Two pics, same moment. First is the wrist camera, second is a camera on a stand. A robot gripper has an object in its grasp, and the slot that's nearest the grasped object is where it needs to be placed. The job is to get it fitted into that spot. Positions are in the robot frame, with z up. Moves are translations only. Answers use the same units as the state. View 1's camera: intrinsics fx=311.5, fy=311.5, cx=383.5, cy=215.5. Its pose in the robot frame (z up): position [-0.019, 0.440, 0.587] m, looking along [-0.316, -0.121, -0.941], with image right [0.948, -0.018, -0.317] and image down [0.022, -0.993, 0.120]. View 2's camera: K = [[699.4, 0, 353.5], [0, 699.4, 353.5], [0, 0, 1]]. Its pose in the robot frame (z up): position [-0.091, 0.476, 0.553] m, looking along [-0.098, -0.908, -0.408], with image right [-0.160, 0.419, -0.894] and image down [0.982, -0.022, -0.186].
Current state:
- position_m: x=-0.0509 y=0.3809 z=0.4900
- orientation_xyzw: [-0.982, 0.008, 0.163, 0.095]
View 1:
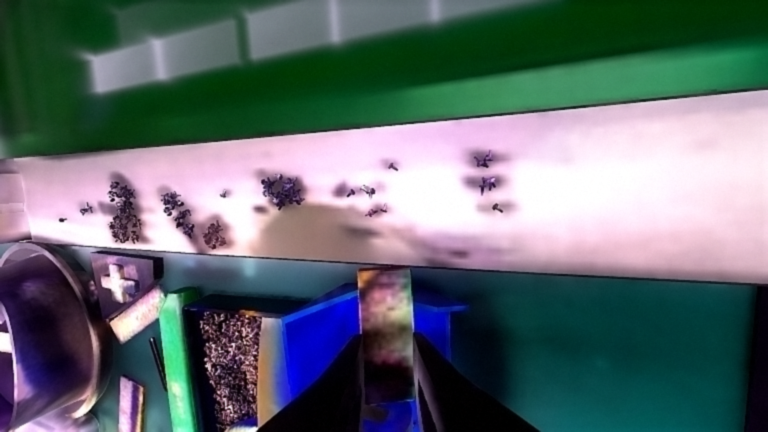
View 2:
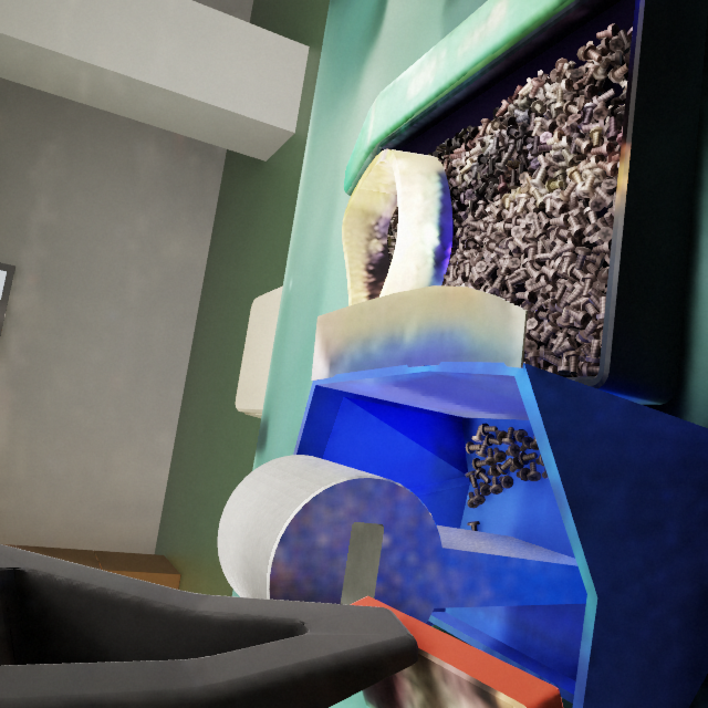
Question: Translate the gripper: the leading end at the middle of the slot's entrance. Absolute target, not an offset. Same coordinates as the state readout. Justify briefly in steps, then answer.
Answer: Now at x=-0.0509 y=0.3809 z=0.4900
Move by x=-0.0112 y=-0.0083 z=-0.0010
x: -0.0509 - 0.0112 = -0.0621
y: 0.3809 - 0.0083 = 0.3726
z: 0.4900 - 0.0010 = 0.4890
=> x=-0.0621 y=0.3726 z=0.4890

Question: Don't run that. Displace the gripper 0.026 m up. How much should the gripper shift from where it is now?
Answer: x=0.0000 y=0.0000 z=0.0260
